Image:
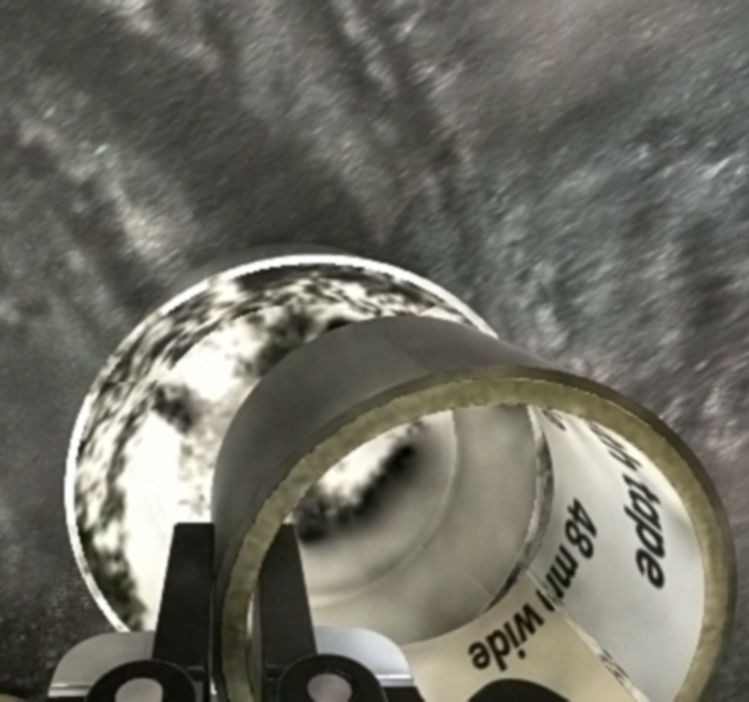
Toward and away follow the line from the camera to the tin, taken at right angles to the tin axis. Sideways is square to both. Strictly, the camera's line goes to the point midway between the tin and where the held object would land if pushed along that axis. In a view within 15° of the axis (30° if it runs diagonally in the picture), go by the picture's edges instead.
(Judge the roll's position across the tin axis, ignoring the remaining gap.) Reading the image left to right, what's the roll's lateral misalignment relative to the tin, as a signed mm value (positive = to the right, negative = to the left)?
+18.3 mm

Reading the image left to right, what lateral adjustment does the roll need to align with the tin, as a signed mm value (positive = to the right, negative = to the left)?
-18.3 mm

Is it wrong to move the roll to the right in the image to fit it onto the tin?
Yes
